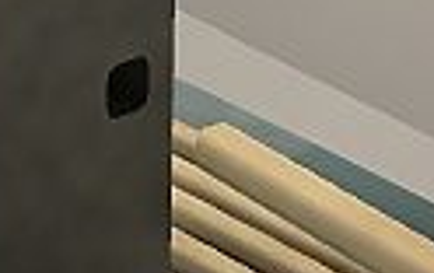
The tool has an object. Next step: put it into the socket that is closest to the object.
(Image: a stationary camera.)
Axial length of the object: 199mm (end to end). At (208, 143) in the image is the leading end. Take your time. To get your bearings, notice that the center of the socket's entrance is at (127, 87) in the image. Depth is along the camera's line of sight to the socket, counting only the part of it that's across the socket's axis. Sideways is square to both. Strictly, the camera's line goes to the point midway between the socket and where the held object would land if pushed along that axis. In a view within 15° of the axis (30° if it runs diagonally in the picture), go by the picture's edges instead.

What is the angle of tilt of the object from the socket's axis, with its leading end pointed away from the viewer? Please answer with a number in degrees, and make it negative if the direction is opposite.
0
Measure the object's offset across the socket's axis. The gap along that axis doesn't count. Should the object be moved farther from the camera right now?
Yes
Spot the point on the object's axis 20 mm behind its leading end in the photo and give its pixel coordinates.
(325, 212)
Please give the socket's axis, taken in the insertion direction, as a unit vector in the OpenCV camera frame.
[-0.62, -0.18, 0.76]
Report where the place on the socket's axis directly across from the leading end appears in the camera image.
(222, 132)
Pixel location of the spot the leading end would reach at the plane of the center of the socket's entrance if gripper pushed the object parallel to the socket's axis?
(114, 97)
